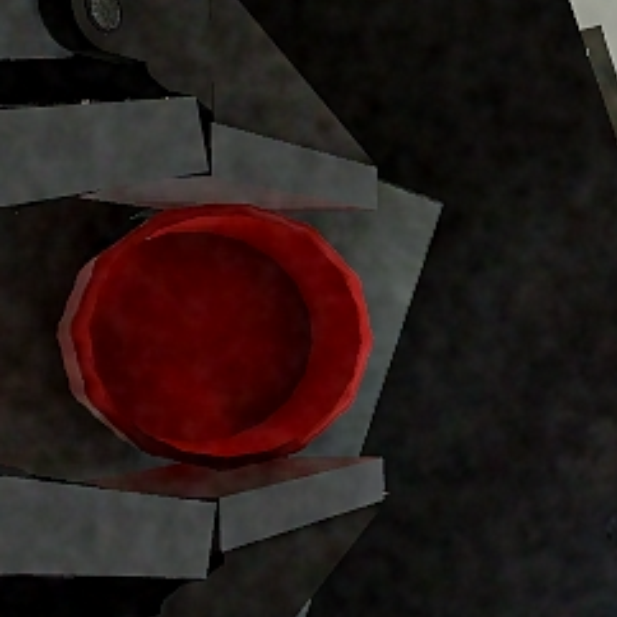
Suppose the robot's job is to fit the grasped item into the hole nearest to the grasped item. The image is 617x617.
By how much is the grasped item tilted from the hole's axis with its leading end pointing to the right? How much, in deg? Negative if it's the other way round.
0
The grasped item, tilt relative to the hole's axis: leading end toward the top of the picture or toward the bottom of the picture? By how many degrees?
0 degrees
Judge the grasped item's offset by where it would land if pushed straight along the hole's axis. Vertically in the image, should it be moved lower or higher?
Higher
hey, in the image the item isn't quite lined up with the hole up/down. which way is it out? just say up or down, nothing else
down
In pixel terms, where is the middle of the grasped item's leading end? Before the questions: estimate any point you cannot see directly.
(198, 337)
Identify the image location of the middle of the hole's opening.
(208, 320)
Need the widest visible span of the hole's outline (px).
270 px
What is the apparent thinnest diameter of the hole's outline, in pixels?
235 px
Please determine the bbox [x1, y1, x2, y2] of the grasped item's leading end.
[57, 221, 323, 455]
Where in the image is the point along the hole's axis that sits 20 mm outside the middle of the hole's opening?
(234, 318)
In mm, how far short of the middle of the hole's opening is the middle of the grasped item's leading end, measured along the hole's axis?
Can't tell exactly from nearly end-on: probably 0 to 17 mm. A look from the side would help.
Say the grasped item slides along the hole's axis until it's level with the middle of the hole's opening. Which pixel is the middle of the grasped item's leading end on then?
(195, 337)
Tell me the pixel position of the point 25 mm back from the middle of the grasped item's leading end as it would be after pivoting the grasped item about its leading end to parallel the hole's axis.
(231, 338)
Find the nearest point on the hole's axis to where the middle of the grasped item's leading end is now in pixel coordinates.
(211, 320)
